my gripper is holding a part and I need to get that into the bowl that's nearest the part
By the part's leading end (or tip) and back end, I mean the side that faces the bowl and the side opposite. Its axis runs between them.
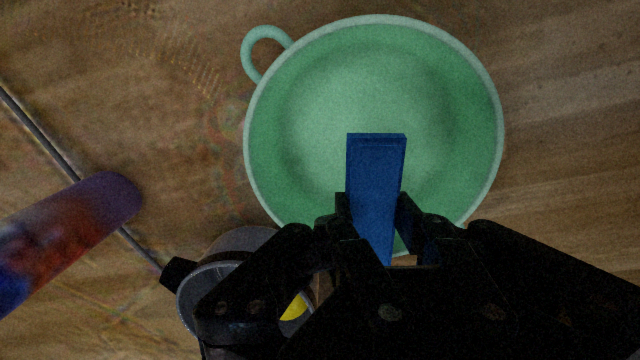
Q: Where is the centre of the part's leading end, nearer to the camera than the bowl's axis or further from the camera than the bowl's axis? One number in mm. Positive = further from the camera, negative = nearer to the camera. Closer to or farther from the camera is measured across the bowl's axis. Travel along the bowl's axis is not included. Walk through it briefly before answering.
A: Leading end at (369,205), bowl at (366,162)
Gap along the axis ≈ 3.6 mm
Pushed straight in, it lands at (369,202)
Its miss has a component of 39.6 px further from the camera
Scale that way ≈ 1.41 px/mm
Offset = 39.6 / 1.41 = 28.1 mm
So: 28.1

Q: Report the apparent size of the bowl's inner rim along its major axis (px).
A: 250

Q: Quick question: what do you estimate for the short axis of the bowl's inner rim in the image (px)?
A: 228

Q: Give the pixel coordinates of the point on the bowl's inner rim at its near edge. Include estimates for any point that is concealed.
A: (346,27)

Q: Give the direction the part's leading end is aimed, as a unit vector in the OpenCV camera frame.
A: [0.09, -0.44, 0.89]

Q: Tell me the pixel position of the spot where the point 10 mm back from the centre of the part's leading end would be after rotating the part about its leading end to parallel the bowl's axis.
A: (370,214)
